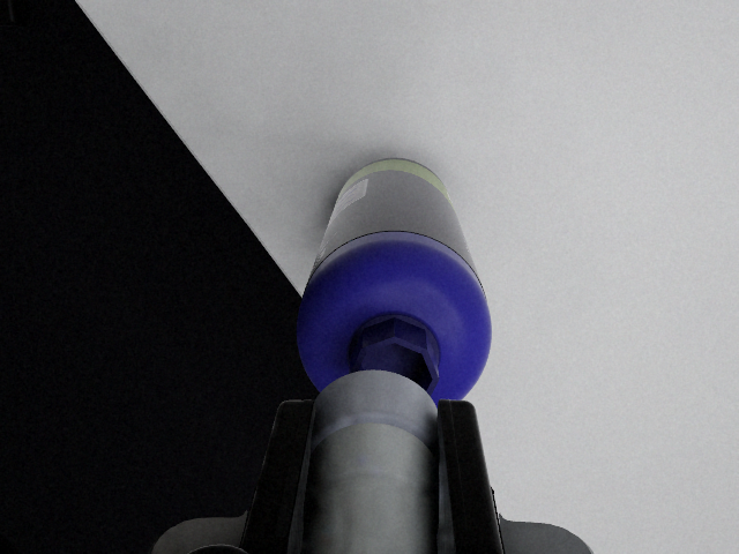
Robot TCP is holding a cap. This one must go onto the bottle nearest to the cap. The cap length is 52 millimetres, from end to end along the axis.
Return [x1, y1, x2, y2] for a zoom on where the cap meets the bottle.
[200, 194, 560, 554]
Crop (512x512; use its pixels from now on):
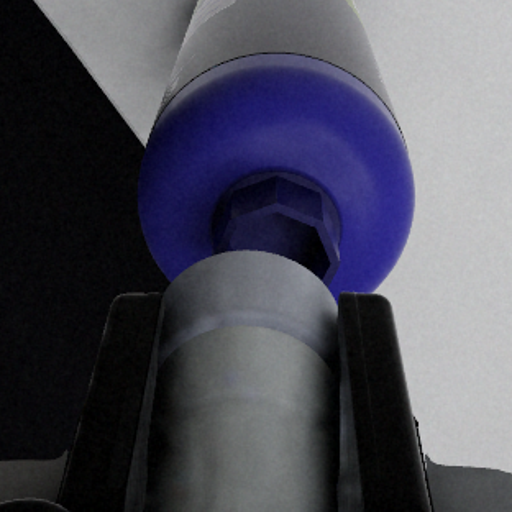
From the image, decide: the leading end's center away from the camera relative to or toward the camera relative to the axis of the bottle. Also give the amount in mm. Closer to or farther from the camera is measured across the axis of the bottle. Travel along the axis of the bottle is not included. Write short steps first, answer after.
Leading end at (248, 328), bottle at (275, 261)
Gap along the axis ≈ 20.6 mm
Pushed straight on, it lands at (251, 257)
Its miss has a component of 2.8 px toward the camera
Scale that way ≈ 5.83 px/mm
Offset = 2.8 / 5.83 = 0.5 mm
Answer: 0.5 mm toward
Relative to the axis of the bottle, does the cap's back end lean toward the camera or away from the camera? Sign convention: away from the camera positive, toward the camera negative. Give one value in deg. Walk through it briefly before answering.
If it were straight, the cap would be seen about 31° from end-on
It's seen about 36° from end-on
Its back end leans 36 - 31 = 5° away from the camera, so its leading end points toward the camera
Answer: +5
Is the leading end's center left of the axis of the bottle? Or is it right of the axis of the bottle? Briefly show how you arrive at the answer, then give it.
Leading end at (248, 328), bottle at (275, 261)
Gap along the axis ≈ 20.6 mm
Pushed straight on, it lands at (251, 257)
Its miss has a component of 23.9 px left
Scale that way ≈ 6.49 px/mm
Offset = 23.9 / 6.49 = 3.7 mm
Answer: left
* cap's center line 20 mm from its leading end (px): (243, 431)
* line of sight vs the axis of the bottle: 27 deg
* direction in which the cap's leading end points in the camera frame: [0.03, -0.40, 0.92]
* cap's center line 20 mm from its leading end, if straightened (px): (243, 420)
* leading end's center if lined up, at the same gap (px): (275, 332)
